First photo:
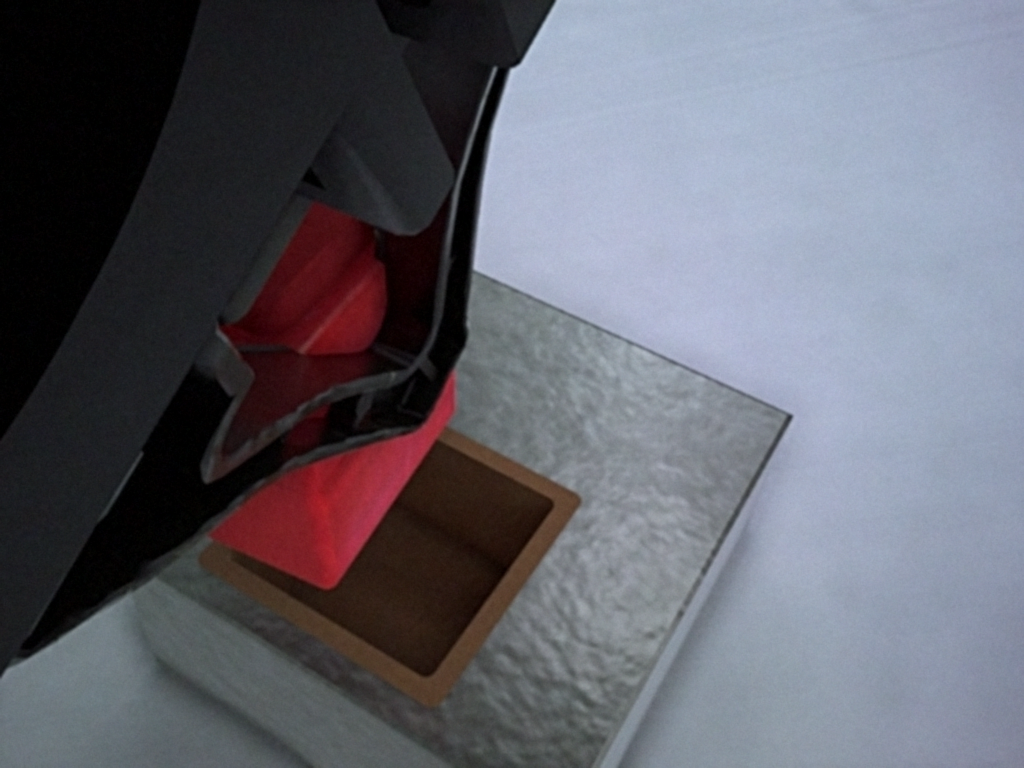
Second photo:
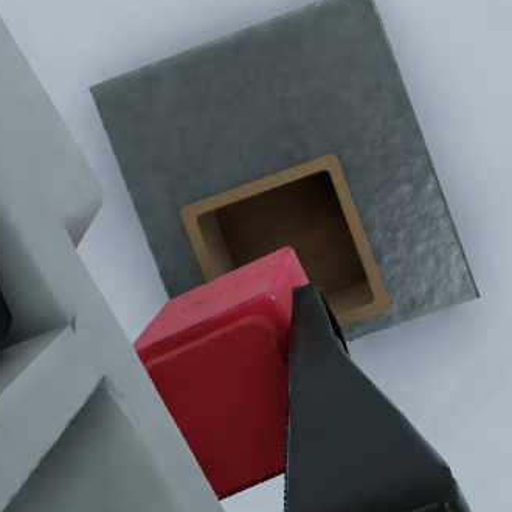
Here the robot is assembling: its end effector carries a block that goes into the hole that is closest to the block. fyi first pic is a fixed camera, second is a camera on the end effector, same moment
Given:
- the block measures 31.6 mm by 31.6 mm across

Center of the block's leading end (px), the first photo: (291, 447)
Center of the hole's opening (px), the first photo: (397, 528)
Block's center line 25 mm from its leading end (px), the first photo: (261, 302)
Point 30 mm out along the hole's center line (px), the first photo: (394, 391)
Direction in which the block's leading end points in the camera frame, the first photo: [-0.03, 0.68, 0.73]
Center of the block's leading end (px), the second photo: (258, 337)
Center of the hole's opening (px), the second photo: (285, 258)
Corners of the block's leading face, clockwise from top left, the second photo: (163, 302), (290, 244), (353, 371), (226, 427)
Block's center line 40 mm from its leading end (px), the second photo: (228, 411)
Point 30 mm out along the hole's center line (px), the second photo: (275, 286)
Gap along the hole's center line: 24 mm
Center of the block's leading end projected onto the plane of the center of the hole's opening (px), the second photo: (267, 309)
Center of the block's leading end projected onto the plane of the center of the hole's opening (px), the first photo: (305, 551)
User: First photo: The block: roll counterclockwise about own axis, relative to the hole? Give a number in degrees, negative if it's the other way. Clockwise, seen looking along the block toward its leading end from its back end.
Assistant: 5.7
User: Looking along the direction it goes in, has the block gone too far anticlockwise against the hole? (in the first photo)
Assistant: Yes
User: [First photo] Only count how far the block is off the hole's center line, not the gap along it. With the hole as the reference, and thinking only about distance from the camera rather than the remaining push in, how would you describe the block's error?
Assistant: Closer to the camera than the target
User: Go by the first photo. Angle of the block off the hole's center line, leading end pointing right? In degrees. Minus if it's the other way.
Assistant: 2.6
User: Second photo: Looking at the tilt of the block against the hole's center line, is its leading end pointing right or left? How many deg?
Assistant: Right, 1.4°
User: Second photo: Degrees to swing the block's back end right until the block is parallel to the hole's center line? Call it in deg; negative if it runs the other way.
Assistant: 1.4
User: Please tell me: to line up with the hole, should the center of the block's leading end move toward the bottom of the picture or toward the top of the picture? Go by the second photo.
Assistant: Up
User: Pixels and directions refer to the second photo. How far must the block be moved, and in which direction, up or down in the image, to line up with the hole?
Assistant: 13 mm up
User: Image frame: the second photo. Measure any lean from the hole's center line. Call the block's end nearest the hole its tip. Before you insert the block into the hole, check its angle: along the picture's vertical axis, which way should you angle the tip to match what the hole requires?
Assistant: Down
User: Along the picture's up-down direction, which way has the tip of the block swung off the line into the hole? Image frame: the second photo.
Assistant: Upward
